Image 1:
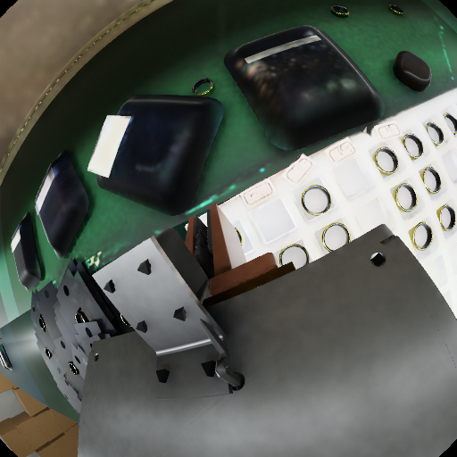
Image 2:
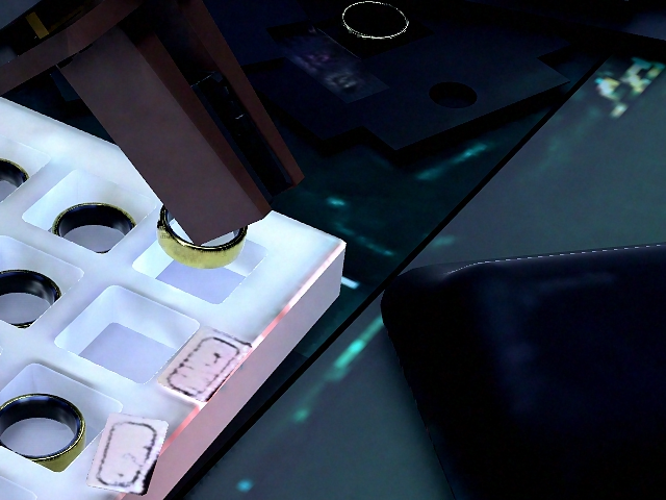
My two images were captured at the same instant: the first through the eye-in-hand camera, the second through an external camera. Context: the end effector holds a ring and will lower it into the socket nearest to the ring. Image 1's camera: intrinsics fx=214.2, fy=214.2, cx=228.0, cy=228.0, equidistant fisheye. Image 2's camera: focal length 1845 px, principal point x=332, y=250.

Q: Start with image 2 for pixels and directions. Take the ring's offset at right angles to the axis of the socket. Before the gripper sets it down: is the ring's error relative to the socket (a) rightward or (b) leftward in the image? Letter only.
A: b
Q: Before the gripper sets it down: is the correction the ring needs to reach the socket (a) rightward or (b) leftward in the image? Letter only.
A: a
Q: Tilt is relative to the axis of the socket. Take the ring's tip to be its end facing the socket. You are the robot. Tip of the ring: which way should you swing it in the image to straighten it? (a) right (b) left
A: a
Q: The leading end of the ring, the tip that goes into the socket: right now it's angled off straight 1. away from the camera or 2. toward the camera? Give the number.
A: 1
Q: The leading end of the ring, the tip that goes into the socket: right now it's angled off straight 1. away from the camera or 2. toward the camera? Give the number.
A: 1
